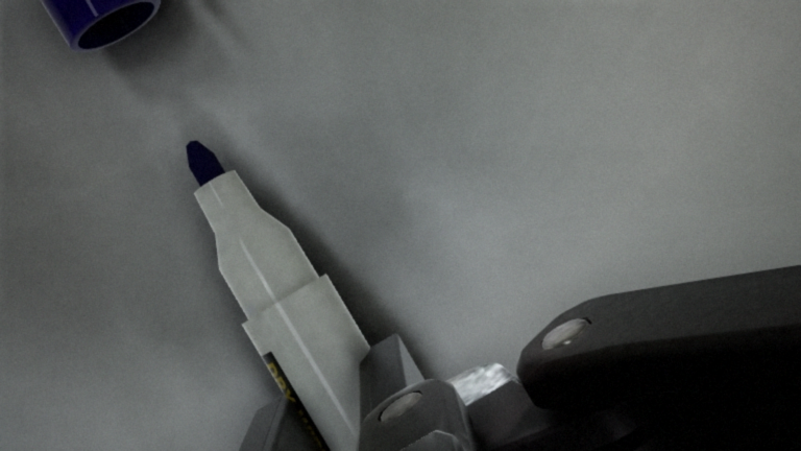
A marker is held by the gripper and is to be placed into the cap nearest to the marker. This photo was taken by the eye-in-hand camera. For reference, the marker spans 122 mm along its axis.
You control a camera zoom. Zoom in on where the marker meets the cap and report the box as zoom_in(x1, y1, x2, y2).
zoom_in(0, 0, 420, 420)
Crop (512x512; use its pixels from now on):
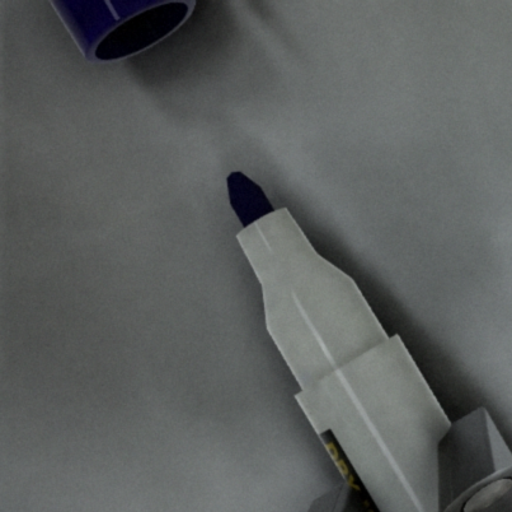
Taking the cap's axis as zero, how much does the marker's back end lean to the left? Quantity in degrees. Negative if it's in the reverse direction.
+1
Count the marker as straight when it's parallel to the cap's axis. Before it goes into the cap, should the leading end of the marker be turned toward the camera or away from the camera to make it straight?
toward
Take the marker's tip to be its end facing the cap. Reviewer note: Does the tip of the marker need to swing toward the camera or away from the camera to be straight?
The tip needs to swing 3° toward the camera.
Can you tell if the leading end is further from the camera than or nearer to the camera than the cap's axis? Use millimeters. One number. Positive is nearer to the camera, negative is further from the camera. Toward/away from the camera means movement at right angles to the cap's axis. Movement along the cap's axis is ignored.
+2
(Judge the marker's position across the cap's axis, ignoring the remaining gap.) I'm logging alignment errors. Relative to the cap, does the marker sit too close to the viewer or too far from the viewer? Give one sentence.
It sits too close to the viewer.
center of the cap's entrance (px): [142, 31]
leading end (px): [231, 172]
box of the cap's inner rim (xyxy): [95, 2, 187, 59]
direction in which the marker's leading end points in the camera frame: [-0.52, -0.86, 0.01]
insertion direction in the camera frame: [-0.53, -0.85, -0.05]
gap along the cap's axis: 21 mm
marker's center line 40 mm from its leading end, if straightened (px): [397, 437]
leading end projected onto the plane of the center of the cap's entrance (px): [140, 26]
